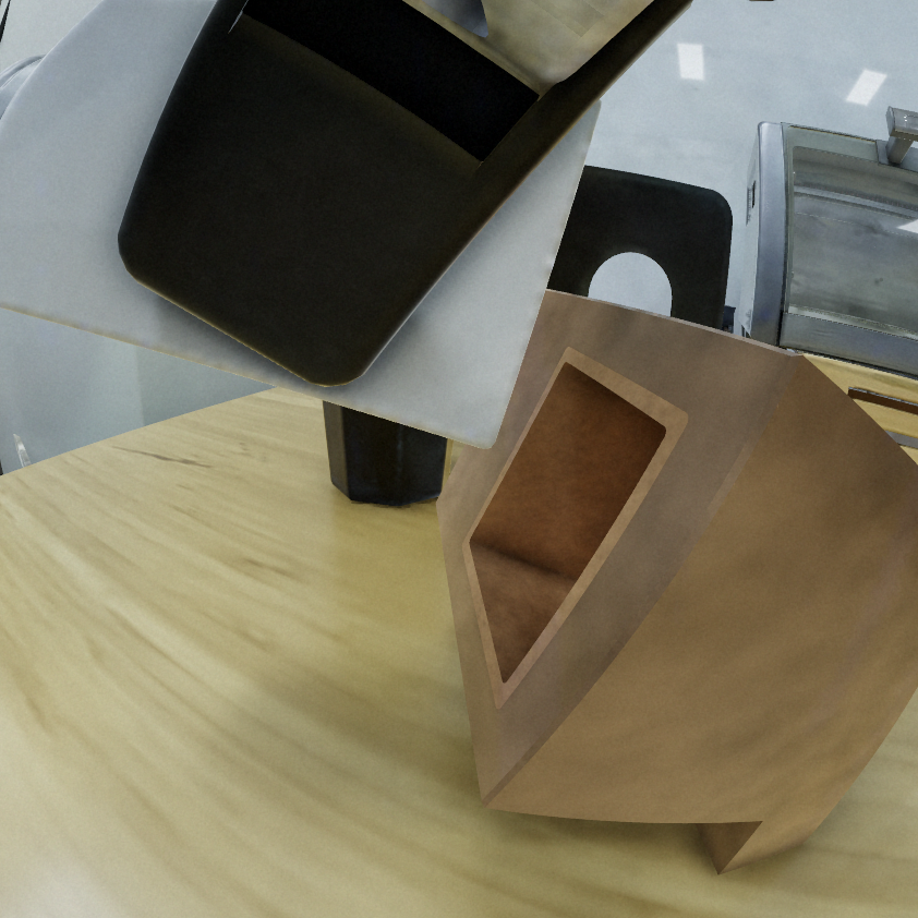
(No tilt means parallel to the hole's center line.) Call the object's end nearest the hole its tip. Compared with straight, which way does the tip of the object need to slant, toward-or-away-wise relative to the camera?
Away from the camera

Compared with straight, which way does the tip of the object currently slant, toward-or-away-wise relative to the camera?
Toward the camera

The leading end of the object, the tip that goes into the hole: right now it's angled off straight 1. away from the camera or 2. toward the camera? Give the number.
2

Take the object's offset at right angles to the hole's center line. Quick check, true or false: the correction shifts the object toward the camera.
False

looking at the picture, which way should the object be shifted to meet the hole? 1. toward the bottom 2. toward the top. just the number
1

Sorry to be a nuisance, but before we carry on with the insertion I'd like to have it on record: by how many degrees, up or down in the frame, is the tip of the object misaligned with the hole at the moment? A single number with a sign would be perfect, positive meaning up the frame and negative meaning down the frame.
+6°
